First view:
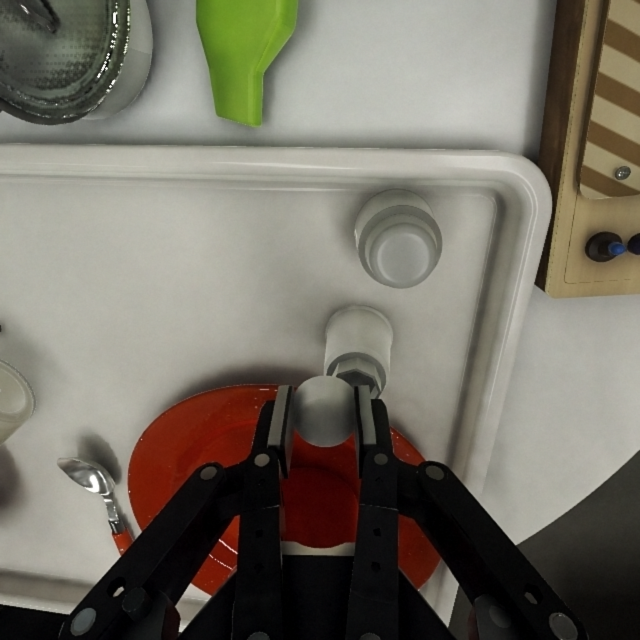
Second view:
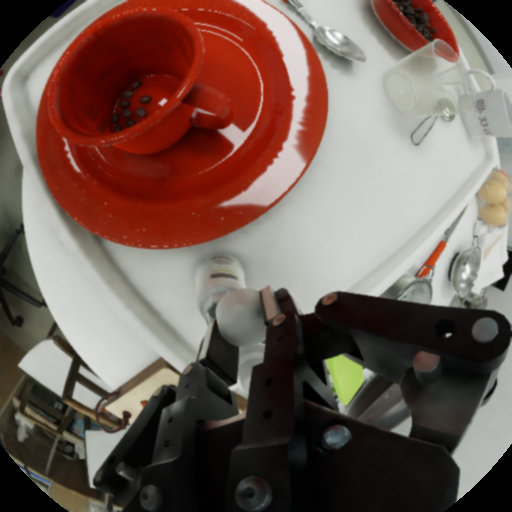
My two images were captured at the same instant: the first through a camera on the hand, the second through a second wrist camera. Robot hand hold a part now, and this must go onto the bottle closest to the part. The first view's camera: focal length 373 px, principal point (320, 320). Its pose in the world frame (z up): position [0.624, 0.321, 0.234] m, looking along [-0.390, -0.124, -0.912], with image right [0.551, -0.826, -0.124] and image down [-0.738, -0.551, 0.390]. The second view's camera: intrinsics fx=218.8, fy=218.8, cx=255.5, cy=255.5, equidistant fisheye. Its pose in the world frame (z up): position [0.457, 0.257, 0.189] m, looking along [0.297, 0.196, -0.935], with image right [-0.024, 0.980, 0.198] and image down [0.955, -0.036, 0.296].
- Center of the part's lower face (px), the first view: (325, 404)
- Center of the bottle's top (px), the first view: (355, 391)
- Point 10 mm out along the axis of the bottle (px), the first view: (354, 402)
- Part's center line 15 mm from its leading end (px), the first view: (324, 423)
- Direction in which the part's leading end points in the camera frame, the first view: [0.04, -0.35, 0.93]
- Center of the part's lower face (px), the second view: (243, 312)
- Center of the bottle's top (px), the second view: (224, 316)
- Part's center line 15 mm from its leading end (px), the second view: (247, 329)
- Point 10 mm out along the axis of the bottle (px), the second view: (225, 325)
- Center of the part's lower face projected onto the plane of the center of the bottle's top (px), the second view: (241, 303)
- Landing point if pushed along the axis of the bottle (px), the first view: (327, 391)

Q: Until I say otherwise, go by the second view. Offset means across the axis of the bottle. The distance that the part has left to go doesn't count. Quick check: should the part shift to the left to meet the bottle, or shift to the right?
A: It should shift to the left.

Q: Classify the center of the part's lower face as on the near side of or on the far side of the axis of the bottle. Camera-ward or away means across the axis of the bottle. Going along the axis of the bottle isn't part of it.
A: Near side

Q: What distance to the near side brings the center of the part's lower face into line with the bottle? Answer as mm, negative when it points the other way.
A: -8

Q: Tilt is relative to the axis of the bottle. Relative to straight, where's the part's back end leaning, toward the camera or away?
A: It's leaning away from the camera.

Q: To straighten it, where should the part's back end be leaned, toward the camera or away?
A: It should be leaned toward the camera.
